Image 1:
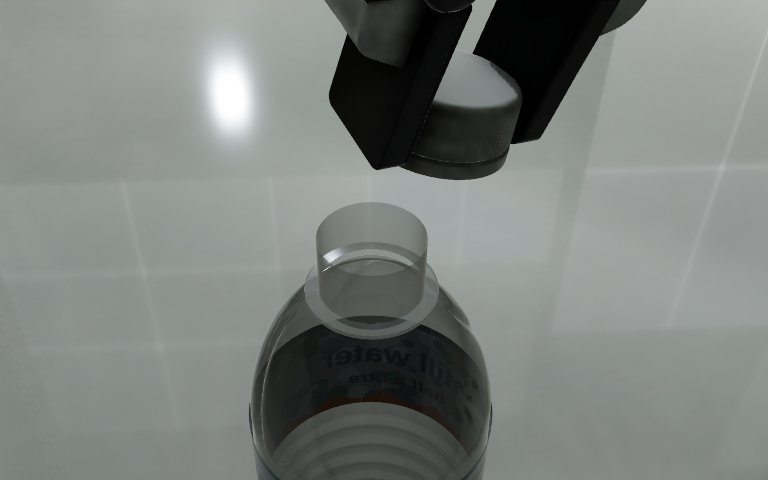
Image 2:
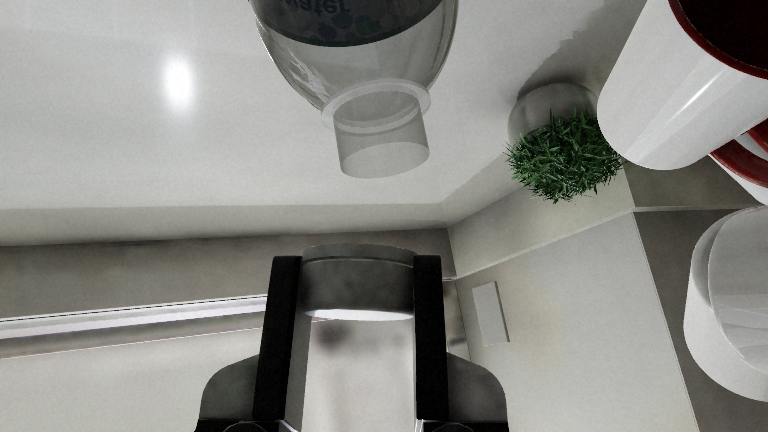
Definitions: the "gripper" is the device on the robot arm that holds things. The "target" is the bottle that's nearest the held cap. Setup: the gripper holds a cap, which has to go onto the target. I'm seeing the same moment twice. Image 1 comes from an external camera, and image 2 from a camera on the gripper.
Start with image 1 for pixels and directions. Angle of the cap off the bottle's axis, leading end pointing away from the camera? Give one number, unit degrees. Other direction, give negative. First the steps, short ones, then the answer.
If it were straight, the cap would be seen about 56° from end-on
It's seen about 62° from end-on
Its rear end leans 62 - 56 = 6° away from the camera, so its leading end points towards the camera
So: -6
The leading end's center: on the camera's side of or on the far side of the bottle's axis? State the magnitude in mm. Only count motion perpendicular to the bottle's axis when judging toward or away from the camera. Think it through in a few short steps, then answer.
Image 1: leading end at [434, 140], bottle at [371, 284]
Image 2: leading end at [361, 256], bottle at [376, 113]
Let g be the gap along the axis, d the offset away from image 1's camera, and s the offset to the right in image 1
s ≈ 12.6 mm
In image 1 it looks 29.7 mm out along the axis: 0.72 g + 0.69 d - 0.03 s = 29.7
In image 2 it looks -10.2 mm across the axis (right is positive): -0.58 d - 0.81 s = -10.2
Solving: g = 41.8 mm, d = 0.0 mm
So: 0.0 mm
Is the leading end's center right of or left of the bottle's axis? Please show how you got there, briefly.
Leading end at [434, 140], bottle at [371, 284]
Gap along the axis ≈ 42.0 mm
Pushed straight on, it lands at [424, 287]
Its miss has a component of 53.1 px right
Scale that way ≈ 4.21 px/mm
Offset = 53.1 / 4.21 = 12.6 mm
So: Right
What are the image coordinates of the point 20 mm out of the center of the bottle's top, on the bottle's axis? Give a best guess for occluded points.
[372, 219]
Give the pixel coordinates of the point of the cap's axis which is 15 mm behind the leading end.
[450, 73]
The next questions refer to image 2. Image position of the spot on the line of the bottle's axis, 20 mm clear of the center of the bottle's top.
[388, 178]
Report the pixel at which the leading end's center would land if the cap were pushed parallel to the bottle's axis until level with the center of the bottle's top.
[338, 108]
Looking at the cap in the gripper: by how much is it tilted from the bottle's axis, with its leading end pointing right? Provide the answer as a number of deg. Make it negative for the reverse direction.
11
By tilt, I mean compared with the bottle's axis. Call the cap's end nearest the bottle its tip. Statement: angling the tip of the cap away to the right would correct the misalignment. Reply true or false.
false
